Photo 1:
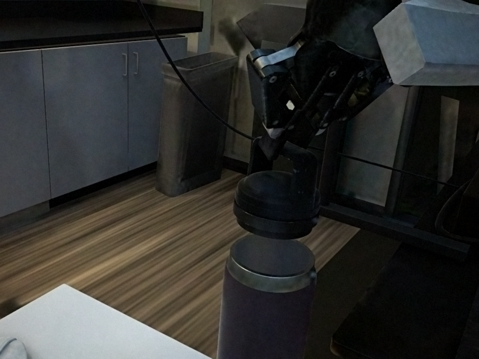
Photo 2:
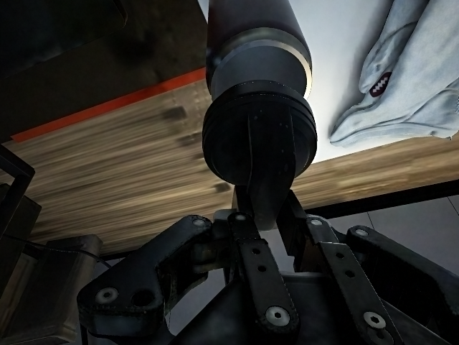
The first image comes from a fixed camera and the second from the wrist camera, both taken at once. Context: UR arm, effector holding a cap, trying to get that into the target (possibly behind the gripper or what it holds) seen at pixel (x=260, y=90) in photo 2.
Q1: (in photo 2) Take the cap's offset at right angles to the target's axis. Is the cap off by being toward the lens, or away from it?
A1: Away from the lens, 6 mm.
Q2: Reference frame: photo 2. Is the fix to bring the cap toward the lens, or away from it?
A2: Toward the lens, 6 mm.
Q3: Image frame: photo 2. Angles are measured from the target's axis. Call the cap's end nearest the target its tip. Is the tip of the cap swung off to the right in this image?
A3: Yes.
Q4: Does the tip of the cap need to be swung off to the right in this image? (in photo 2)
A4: No.
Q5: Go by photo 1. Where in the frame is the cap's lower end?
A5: [274, 221]
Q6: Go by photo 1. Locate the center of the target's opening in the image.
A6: [272, 253]
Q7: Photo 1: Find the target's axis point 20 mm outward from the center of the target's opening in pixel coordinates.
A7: [274, 234]
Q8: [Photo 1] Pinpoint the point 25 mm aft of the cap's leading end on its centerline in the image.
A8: [277, 196]
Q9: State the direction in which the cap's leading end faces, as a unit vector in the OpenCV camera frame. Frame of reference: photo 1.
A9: [-0.10, 0.93, 0.34]
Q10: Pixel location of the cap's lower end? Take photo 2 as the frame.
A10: [257, 121]
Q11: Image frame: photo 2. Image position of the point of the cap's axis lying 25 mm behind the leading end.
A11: [258, 146]
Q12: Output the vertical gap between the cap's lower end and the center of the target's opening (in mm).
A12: 28
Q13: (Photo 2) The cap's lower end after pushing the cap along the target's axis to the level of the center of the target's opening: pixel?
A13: [253, 98]
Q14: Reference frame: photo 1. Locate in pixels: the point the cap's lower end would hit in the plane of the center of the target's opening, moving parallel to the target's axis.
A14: [271, 248]
